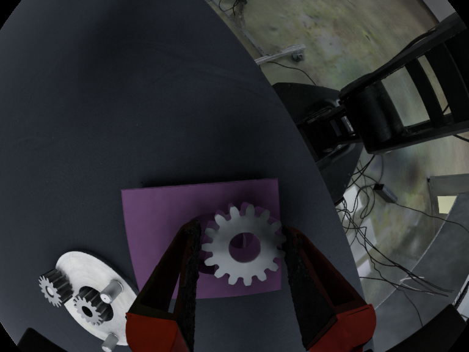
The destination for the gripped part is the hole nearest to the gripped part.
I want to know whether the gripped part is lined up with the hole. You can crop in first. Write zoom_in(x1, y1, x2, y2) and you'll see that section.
zoom_in(140, 140, 330, 330)
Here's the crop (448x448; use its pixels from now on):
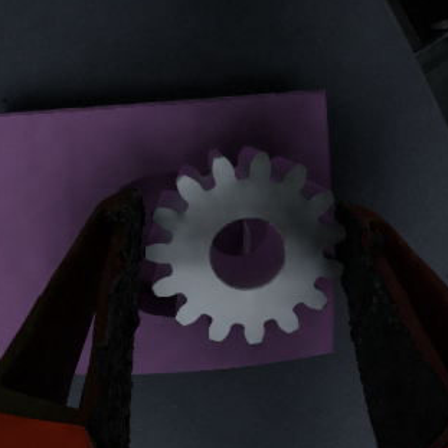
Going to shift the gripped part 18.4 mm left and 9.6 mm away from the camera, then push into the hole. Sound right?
Not yet. Tilt the gripped part's tail end 4 deg away from the camera, pivoting on its leading end. Then make that move, and guide it straight in.
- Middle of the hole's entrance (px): (171, 248)
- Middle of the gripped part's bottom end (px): (236, 227)
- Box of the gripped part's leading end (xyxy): [154, 146, 316, 302]
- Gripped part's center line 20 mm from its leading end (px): (245, 248)
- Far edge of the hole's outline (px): (180, 317)
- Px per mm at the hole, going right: 3.4
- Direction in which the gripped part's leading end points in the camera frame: [-0.07, 0.09, 0.99]
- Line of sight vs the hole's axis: 19 deg
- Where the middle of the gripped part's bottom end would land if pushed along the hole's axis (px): (230, 211)
